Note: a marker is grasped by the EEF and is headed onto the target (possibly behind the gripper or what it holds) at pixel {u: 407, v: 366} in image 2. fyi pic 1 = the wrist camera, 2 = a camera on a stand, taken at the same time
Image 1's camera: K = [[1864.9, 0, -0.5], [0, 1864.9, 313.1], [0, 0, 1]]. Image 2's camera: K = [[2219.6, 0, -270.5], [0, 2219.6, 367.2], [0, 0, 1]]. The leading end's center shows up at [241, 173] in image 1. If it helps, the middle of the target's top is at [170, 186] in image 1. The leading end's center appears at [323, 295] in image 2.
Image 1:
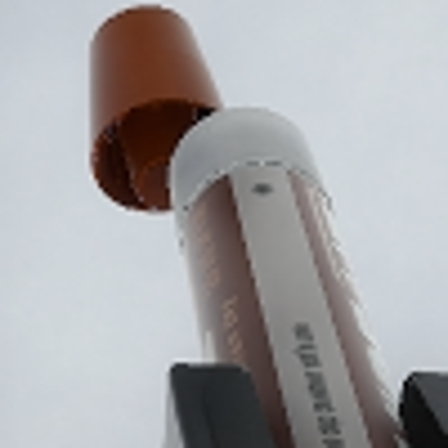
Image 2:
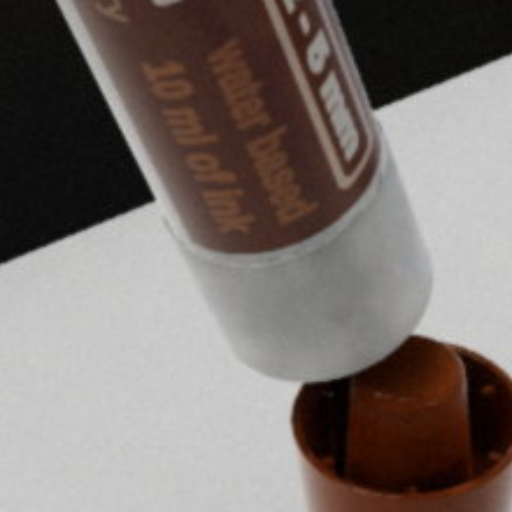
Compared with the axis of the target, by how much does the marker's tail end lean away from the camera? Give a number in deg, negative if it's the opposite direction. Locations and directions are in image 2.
-10
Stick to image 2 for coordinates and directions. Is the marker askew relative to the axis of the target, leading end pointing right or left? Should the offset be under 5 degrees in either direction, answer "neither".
right
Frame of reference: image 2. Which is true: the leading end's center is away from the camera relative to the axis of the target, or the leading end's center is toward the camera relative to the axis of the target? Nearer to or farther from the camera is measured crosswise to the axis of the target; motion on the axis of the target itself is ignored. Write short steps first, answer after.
Image 2: leading end at [323, 295], target at [407, 366]
Image 1: leading end at [241, 173], target at [170, 186]
Let g be the gap along the axis, d the offset away from image 2's camera, and s the offset to the right in image 2
s ≈ -6.5 mm
In image 2 it looks 6.0 mm out along the axis: 0.71 g + 0.7 d + 0.02 s = 6.0
In image 1 it looks 8.8 mm across the axis (right is positive): 0.83 d - 0.56 s = 8.8
Solving: g = 2.5 mm, d = 6.2 mm
So: away
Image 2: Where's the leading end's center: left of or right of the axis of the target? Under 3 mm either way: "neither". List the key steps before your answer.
Leading end at [323, 295], target at [407, 366]
Gap along the axis ≈ 2.4 mm
Pushed straight on, it lands at [324, 316]
Its miss has a component of 82.0 px left
Scale that way ≈ 12.7 px/mm
Offset = 82.0 / 12.7 = 6.5 mm
So: left
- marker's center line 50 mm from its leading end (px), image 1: [296, 384]
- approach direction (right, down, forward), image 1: [-0.07, -0.69, 0.72]
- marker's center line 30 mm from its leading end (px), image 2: [218, 53]
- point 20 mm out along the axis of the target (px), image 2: [406, 175]
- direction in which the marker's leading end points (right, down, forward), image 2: [0.44, 0.57, 0.70]
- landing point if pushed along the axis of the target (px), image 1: [238, 161]
